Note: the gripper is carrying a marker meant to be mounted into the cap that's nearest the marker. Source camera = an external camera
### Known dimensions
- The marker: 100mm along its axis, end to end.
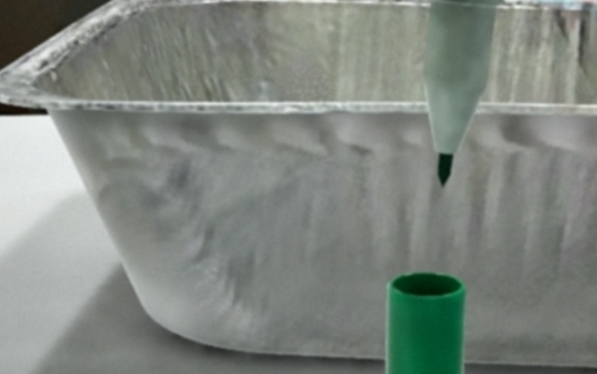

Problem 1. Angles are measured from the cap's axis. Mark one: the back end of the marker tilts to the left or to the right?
right
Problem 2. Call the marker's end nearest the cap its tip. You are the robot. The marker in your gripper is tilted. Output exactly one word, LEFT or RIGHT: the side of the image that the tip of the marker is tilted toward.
LEFT
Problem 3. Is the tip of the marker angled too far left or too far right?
Too far left
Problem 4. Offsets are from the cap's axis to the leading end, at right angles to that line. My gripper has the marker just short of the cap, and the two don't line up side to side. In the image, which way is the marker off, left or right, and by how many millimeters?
Right, 1.7 mm
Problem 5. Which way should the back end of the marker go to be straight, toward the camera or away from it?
Toward the camera, by 3°.
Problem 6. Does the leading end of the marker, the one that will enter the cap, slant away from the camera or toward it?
toward
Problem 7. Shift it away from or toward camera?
Toward
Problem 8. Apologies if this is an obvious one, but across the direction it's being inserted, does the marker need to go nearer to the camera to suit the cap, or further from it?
nearer
